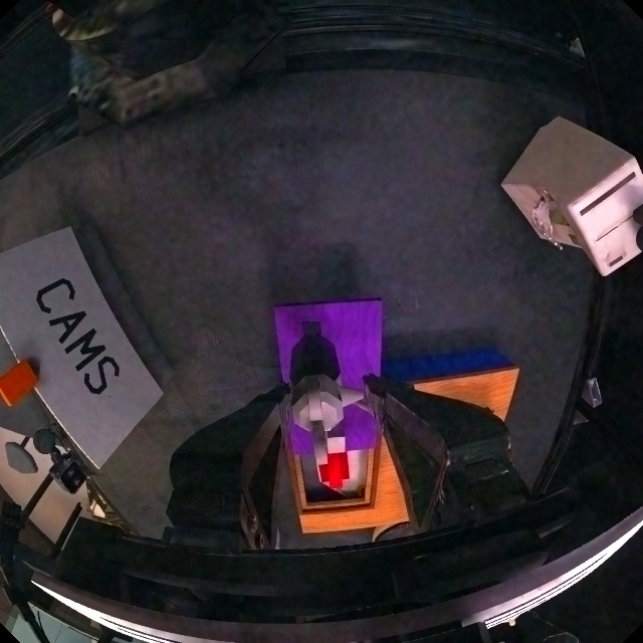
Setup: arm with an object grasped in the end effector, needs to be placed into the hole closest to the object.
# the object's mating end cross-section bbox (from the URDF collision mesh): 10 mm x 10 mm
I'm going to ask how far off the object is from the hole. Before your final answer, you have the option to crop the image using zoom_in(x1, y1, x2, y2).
zoom_in(240, 290, 350, 400)
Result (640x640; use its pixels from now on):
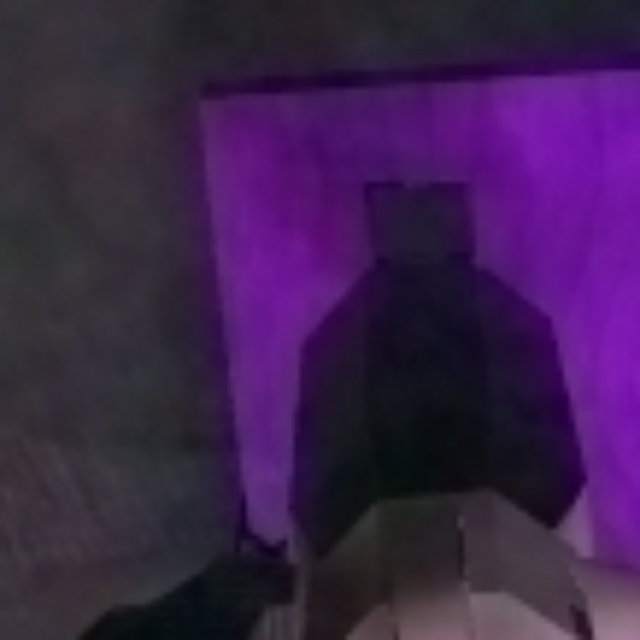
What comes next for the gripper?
Turn the object 2 deg clockwise, as seen from its tail end. Shift the object 0.63 cm to the near side. Then push it straight in.
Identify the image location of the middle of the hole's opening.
(423, 230)
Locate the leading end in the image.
(425, 285)
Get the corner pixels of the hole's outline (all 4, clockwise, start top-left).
(369, 187), (470, 180), (475, 273), (376, 279)
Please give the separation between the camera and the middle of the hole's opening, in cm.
20.7 cm
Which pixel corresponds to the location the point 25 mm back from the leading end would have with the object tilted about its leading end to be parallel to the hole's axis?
(432, 383)
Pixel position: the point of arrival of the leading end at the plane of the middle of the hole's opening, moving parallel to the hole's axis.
(425, 279)
